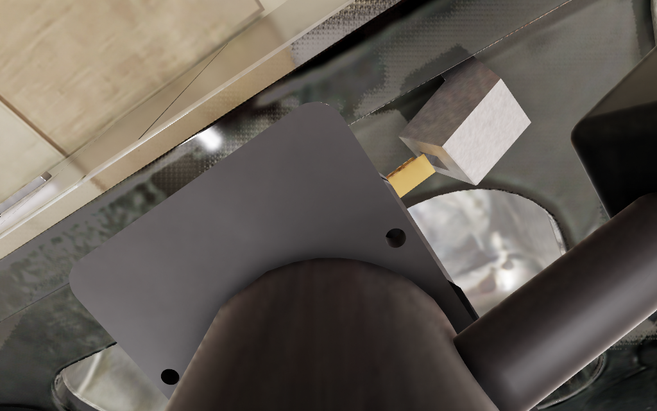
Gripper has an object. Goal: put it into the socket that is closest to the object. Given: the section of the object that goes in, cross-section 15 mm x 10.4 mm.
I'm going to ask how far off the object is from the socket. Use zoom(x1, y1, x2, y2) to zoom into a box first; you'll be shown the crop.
zoom(380, 120, 480, 220)
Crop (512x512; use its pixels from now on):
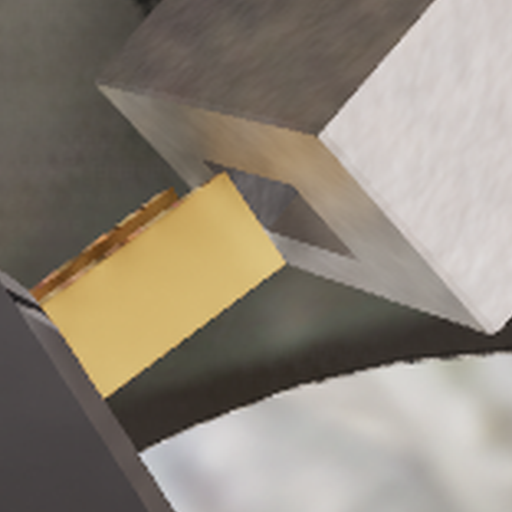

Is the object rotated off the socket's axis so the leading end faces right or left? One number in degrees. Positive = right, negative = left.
12

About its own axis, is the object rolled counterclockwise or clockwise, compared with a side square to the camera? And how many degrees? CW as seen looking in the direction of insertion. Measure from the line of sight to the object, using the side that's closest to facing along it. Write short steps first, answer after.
Across its leading end, its midline runs from (192, 181) to (251, 269)
Square to the camera, that would run from (189, 183) to (255, 267)
So it's rolled about 10° clockwise
Answer: clockwise, 10 degrees

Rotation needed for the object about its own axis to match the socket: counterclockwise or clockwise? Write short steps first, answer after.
Across its leading end, its midline runs from (192, 181) to (251, 269)
Matched to the socket, that would run from (200, 181) to (243, 268)
So it's rolled about 18° counterclockwise
Answer: clockwise

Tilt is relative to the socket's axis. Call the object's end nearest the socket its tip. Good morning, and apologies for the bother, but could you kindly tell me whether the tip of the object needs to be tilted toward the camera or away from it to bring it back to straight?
Toward
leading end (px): (222, 225)
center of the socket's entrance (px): (278, 209)
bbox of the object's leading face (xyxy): [163, 171, 285, 275]
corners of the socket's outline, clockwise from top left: (201, 159), (292, 184), (360, 261), (266, 230)
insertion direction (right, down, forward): [0.65, -0.76, -0.01]
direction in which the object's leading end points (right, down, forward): [0.80, -0.59, 0.13]
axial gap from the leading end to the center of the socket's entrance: 4.7 mm
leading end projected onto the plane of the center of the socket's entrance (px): (253, 189)
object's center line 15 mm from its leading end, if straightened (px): (121, 342)
